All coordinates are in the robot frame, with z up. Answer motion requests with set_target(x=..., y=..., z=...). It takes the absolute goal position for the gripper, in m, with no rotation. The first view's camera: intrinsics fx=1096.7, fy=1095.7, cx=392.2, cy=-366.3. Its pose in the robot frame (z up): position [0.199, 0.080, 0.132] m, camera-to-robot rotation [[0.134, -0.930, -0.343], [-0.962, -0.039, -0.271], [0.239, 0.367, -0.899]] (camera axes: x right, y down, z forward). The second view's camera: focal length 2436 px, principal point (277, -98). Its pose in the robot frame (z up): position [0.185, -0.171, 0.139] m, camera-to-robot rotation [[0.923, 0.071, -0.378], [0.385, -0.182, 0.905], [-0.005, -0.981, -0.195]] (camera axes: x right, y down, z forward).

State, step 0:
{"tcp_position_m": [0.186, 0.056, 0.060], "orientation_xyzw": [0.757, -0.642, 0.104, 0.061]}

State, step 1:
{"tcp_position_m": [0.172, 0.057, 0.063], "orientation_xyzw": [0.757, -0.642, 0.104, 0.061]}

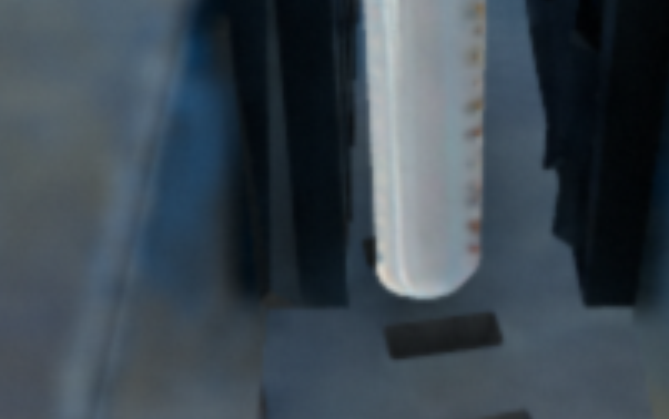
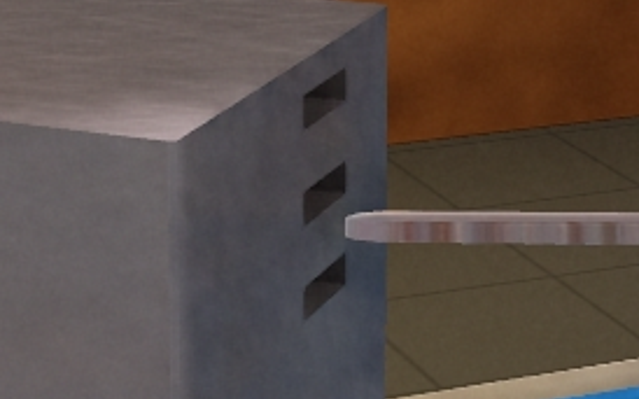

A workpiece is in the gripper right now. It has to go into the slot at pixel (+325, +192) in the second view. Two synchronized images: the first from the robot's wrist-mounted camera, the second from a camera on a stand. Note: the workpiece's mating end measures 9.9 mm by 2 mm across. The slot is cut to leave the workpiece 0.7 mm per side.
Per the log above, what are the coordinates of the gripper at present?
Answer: [0.172, 0.057, 0.063]

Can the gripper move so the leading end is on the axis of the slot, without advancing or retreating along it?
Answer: set_target(x=0.172, y=0.056, z=0.067)

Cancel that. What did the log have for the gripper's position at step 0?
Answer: [0.186, 0.056, 0.060]

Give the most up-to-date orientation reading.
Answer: [0.757, -0.642, 0.104, 0.061]
